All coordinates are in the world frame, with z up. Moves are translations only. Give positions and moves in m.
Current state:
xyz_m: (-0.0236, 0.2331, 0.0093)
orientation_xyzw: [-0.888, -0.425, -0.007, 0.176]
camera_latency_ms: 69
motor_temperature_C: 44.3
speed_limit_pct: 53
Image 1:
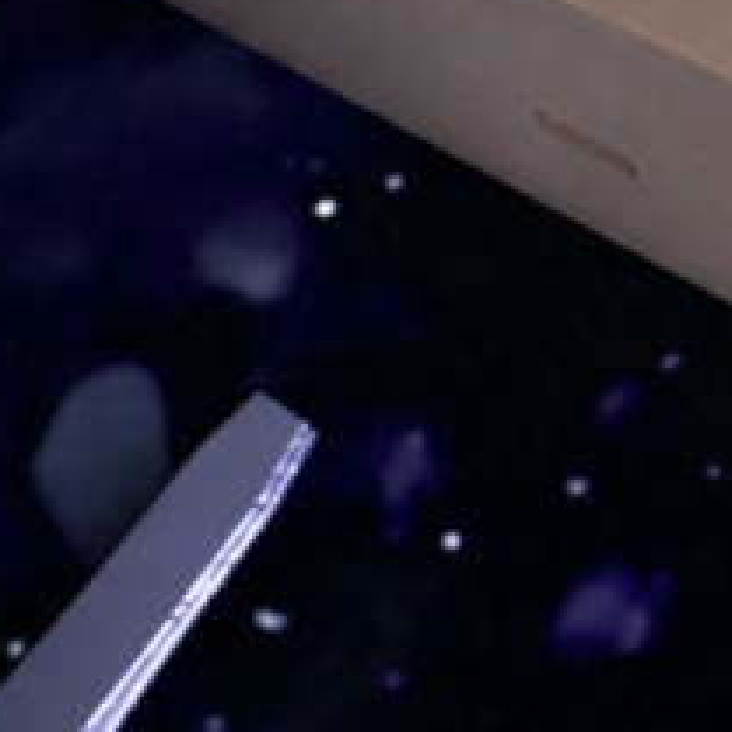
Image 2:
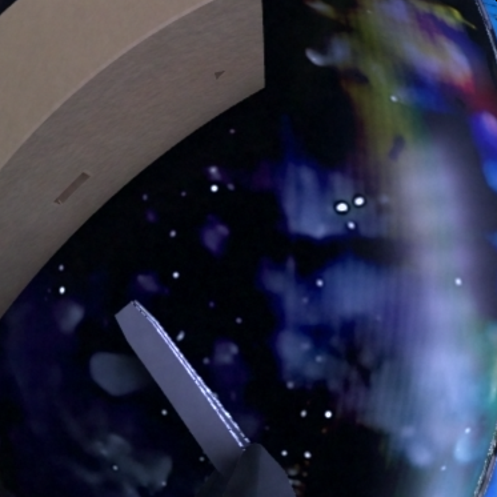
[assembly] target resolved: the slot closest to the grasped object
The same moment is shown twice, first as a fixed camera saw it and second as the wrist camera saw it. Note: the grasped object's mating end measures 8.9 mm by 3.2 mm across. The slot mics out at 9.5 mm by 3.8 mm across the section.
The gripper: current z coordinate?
0.0093 m
